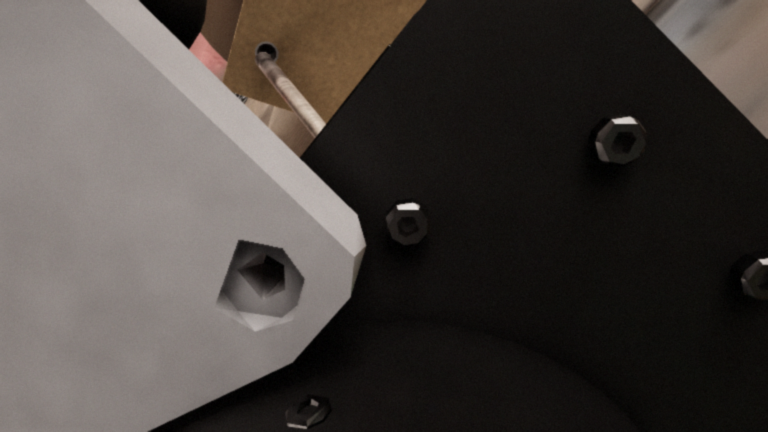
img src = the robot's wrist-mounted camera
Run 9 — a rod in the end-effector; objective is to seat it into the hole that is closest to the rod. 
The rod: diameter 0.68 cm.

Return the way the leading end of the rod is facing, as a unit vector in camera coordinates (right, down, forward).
[-0.53, -0.66, 0.53]
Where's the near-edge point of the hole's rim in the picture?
(267, 43)
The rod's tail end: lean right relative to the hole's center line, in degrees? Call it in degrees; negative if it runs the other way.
25.3
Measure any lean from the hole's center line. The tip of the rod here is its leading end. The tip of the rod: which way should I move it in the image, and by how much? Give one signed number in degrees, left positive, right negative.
-25.3°
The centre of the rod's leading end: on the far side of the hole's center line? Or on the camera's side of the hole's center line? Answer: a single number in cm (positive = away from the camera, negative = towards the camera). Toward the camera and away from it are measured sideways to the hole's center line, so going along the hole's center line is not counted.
0.2
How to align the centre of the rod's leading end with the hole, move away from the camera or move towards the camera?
Towards
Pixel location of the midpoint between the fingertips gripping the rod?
(404, 234)
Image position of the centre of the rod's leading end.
(262, 59)
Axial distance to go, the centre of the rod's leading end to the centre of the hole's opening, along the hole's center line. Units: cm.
0.3 cm
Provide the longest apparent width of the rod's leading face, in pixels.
16
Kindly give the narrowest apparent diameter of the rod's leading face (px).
14
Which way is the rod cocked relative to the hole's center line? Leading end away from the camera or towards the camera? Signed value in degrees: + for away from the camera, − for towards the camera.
-6.0
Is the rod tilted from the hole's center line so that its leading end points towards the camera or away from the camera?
Towards
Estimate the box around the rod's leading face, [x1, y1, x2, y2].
[254, 52, 269, 66]
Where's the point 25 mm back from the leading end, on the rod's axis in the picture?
(286, 89)
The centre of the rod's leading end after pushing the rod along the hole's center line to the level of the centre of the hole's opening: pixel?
(262, 56)
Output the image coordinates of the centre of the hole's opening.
(266, 53)
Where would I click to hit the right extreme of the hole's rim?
(276, 55)
